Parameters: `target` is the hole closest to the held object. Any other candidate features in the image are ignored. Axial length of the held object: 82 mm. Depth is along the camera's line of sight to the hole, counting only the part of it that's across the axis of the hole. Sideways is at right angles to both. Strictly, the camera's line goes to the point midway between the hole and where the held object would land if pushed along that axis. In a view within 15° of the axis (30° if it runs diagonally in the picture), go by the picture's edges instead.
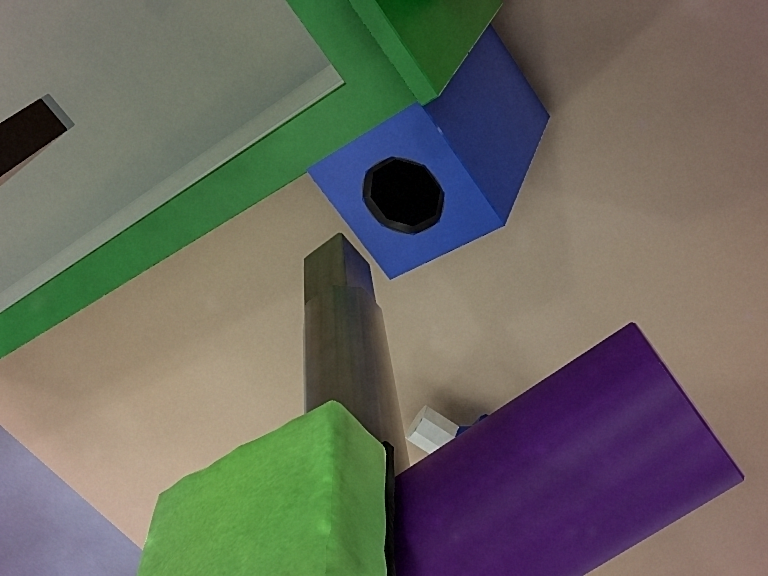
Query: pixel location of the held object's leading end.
(335, 255)
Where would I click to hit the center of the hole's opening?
(402, 196)
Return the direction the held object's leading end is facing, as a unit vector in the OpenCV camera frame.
[-0.09, -0.46, 0.88]
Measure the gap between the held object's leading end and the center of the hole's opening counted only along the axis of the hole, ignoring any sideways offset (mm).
21.7 mm
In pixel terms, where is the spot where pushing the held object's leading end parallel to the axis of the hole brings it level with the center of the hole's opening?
(377, 194)
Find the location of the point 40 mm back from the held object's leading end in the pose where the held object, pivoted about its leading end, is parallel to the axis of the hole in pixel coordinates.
(227, 414)
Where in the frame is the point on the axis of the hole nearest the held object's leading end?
(363, 258)
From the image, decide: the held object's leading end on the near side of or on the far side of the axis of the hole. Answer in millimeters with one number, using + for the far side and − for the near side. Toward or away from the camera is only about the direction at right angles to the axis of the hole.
2.7
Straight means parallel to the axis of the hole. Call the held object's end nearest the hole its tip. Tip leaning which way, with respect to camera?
Away from the camera.
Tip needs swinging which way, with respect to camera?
Toward the camera.
